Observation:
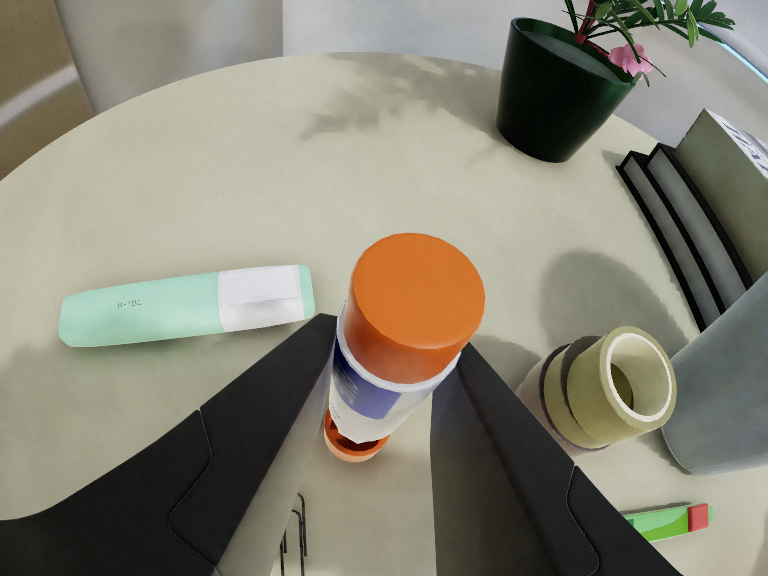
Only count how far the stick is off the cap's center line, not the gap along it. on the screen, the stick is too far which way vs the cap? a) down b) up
b
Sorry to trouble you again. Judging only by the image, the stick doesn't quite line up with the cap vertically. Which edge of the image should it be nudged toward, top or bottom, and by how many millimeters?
Bottom, 1 mm
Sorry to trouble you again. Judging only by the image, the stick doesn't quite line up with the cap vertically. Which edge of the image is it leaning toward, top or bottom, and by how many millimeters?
Top, 1 mm
